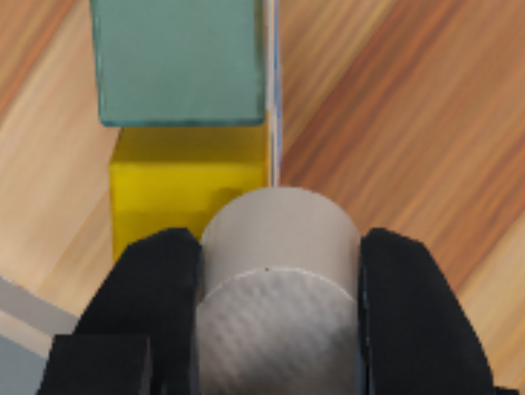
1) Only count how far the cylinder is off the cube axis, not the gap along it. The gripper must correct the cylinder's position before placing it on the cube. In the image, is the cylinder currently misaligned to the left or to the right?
To the right
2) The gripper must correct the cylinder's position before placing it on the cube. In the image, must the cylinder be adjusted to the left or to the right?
To the left
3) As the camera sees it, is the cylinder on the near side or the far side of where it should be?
the near side
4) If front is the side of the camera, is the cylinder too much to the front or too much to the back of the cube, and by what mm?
Too much to the front, 3.4 mm.
